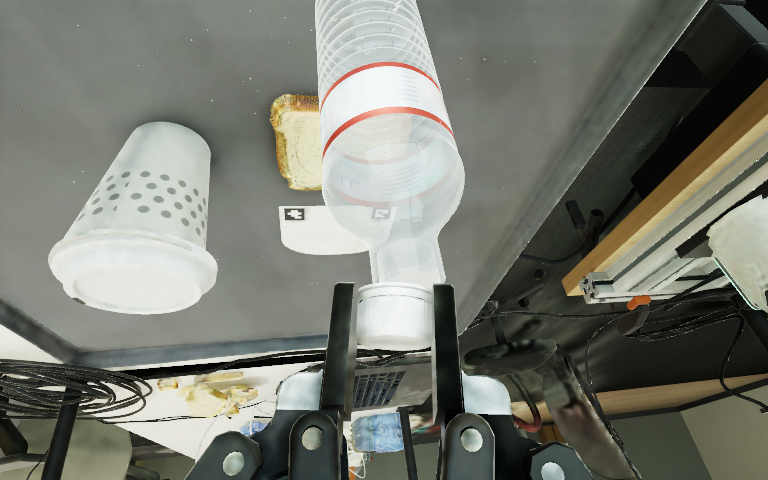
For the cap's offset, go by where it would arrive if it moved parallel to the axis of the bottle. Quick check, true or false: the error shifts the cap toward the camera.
True
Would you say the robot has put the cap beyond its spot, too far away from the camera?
No
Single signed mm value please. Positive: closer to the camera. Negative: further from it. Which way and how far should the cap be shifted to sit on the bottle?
-9
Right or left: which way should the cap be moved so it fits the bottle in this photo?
right
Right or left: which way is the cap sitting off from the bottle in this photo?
left
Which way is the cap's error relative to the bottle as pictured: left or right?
Left
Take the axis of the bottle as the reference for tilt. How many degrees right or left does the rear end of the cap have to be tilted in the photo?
10° right.
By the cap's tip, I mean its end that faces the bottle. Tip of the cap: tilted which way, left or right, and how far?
10° to the right
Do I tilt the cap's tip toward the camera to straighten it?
No.
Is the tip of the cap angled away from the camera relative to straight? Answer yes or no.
no
